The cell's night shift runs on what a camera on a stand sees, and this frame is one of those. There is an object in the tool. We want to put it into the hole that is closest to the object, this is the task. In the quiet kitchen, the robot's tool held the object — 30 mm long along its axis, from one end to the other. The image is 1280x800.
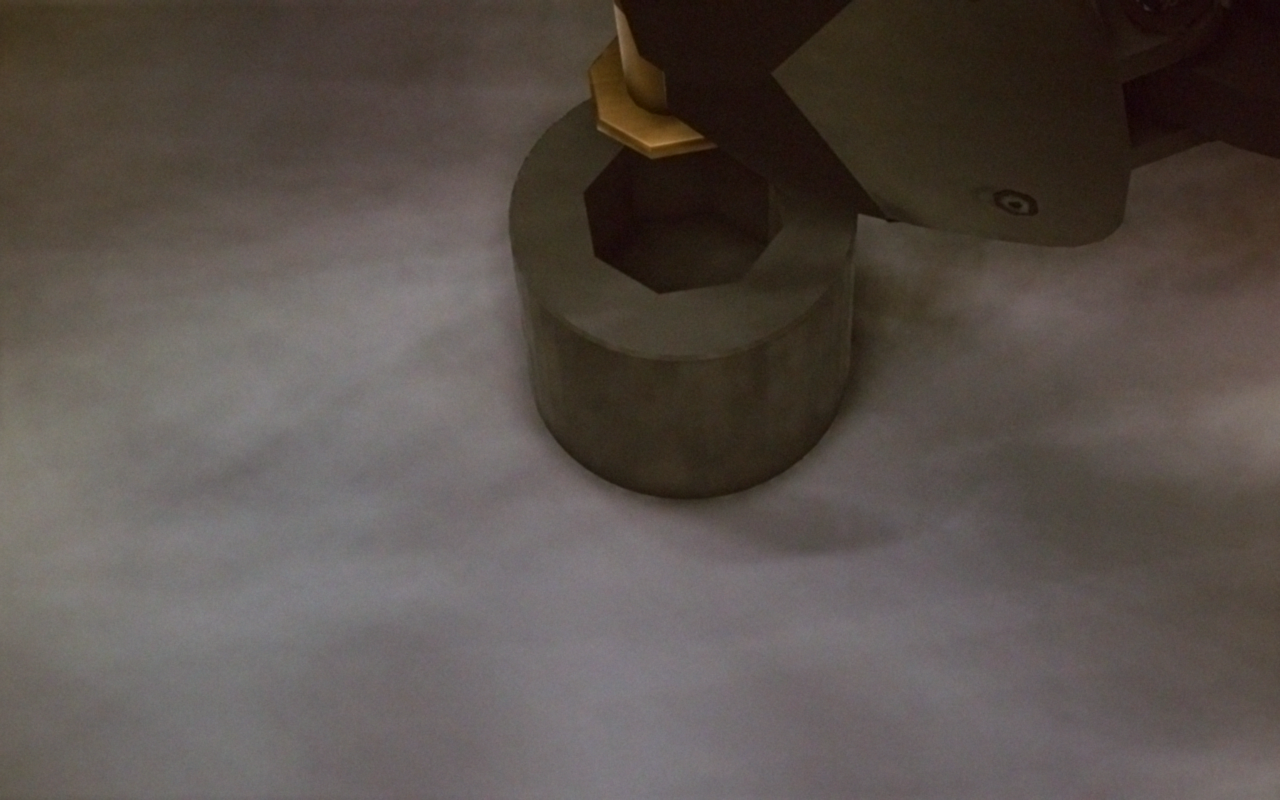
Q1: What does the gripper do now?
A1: Tilt the object's back end 2.6 degrees right, pivoting on its bottom. Move the object 3 mm to the near side. Then push it straight in.
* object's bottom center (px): [671, 91]
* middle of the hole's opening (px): [682, 210]
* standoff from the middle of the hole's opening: 20 mm
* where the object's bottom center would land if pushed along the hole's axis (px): [676, 193]
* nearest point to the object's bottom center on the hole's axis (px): [678, 109]
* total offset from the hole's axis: 3 mm
